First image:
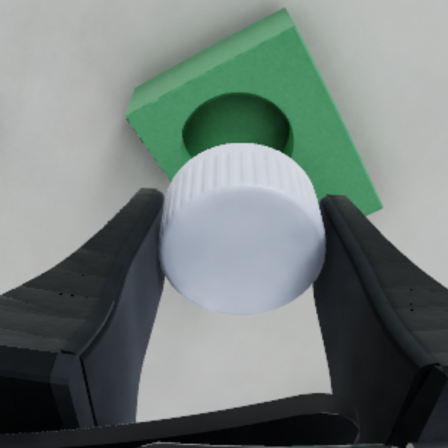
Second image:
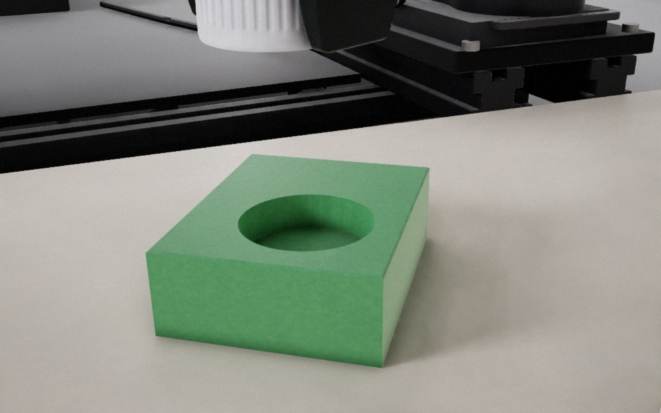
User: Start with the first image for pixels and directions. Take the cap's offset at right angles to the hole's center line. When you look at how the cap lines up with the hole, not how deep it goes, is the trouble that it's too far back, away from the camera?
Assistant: No
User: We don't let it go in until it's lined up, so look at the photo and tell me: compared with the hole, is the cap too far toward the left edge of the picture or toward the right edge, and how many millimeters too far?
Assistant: Toward the left edge, 1 mm
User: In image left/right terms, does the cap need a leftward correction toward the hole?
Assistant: No
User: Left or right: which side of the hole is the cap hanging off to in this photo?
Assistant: left
